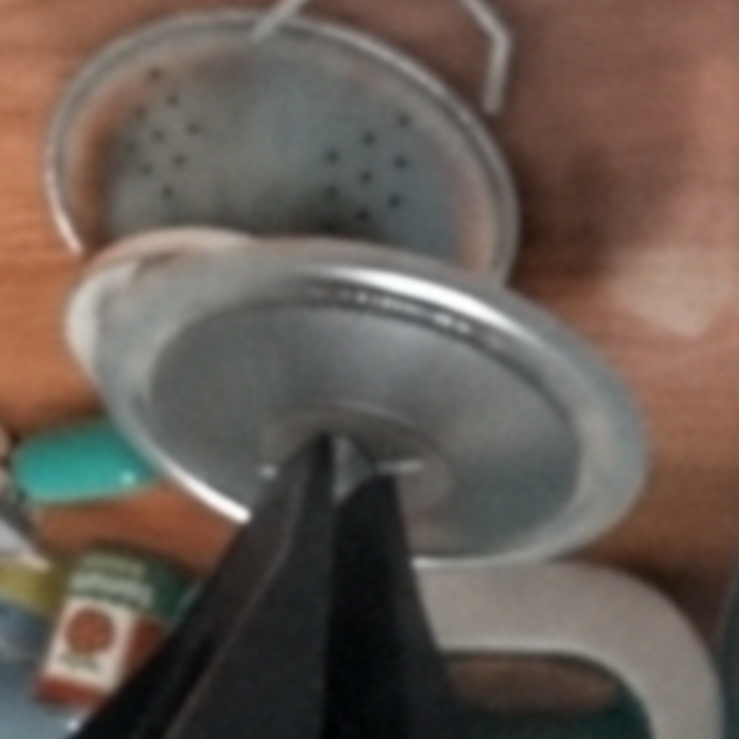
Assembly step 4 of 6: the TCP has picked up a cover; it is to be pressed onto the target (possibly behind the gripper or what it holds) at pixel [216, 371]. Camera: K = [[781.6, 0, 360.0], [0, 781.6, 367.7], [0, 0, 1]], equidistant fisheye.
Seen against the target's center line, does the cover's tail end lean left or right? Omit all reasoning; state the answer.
left

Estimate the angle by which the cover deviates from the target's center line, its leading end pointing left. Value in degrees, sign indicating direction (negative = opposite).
-2

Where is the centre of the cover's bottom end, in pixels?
[360, 445]

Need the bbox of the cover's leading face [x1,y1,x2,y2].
[96, 238, 648, 564]

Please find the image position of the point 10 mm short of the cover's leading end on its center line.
[347, 493]

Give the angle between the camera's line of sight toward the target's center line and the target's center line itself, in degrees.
57

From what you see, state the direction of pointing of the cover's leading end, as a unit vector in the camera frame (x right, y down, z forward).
[0.21, -0.79, 0.58]

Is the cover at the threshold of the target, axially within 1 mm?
no

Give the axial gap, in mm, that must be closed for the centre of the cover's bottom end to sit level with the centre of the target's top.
7.3 mm

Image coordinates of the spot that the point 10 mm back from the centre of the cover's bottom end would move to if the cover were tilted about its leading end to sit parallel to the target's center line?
[350, 493]

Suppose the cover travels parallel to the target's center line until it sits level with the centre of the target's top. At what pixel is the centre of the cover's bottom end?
[366, 412]
